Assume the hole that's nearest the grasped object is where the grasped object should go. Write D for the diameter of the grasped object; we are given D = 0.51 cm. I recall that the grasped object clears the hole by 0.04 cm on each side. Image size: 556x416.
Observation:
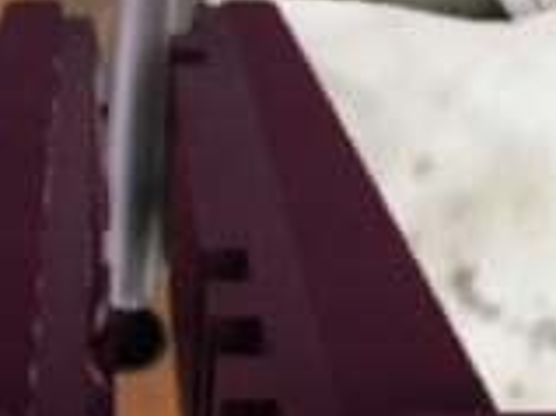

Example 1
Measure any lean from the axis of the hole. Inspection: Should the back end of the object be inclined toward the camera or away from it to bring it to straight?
The back end should be inclined 4° toward the camera.
